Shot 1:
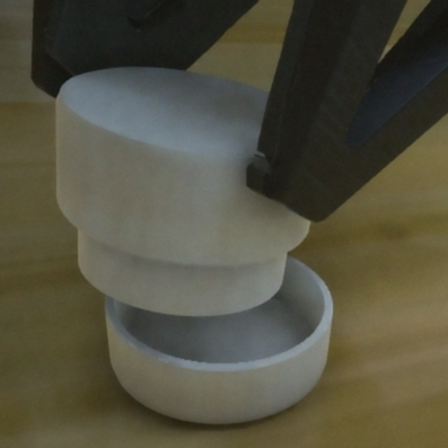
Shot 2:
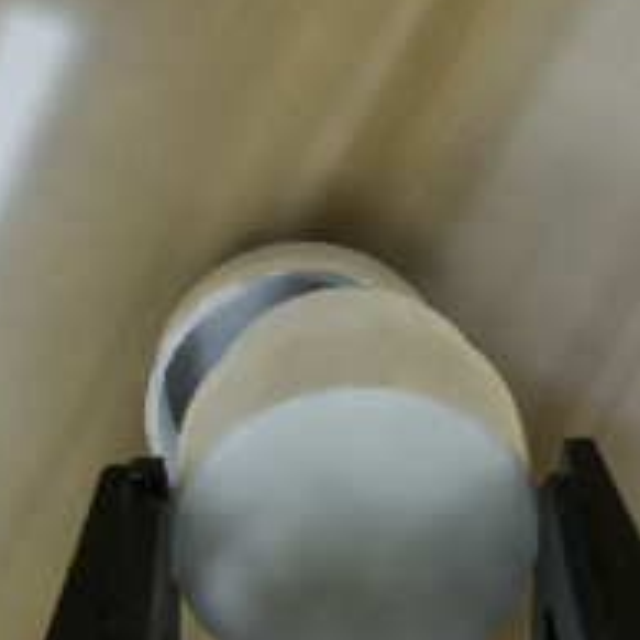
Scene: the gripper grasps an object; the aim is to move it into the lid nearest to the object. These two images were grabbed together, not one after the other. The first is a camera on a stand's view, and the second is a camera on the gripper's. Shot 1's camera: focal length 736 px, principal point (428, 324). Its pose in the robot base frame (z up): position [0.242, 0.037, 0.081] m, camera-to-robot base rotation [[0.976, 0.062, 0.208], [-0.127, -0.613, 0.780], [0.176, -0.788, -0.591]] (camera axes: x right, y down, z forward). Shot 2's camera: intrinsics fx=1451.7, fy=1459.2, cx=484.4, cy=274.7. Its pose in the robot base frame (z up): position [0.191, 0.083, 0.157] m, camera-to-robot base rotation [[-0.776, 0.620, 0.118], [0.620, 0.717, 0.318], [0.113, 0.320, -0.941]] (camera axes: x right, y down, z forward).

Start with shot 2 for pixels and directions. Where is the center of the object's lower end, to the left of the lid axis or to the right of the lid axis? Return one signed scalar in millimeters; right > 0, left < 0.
5.0
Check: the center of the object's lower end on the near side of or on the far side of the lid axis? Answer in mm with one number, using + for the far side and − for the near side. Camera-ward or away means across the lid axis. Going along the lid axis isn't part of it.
-2.9
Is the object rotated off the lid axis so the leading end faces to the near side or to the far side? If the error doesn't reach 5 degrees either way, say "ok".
Near side
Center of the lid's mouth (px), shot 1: (223, 297)
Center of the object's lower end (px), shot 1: (185, 263)
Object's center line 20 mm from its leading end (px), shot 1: (196, 134)
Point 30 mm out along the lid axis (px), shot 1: (226, 110)
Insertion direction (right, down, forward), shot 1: [-0.18, 0.79, 0.59]
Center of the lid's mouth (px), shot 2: (303, 418)
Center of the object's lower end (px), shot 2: (350, 410)
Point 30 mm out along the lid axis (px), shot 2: (301, 557)
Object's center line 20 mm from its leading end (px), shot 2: (355, 523)
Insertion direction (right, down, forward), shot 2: [-0.11, -0.32, 0.94]
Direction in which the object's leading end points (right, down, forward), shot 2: [-0.11, -0.43, 0.89]
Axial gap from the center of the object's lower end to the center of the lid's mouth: 5.0 mm
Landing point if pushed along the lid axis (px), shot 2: (348, 391)
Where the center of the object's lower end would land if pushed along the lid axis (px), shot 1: (185, 291)
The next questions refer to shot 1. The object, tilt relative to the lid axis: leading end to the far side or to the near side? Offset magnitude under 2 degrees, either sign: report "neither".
Near side
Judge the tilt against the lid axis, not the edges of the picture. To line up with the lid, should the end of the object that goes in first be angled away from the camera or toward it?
away
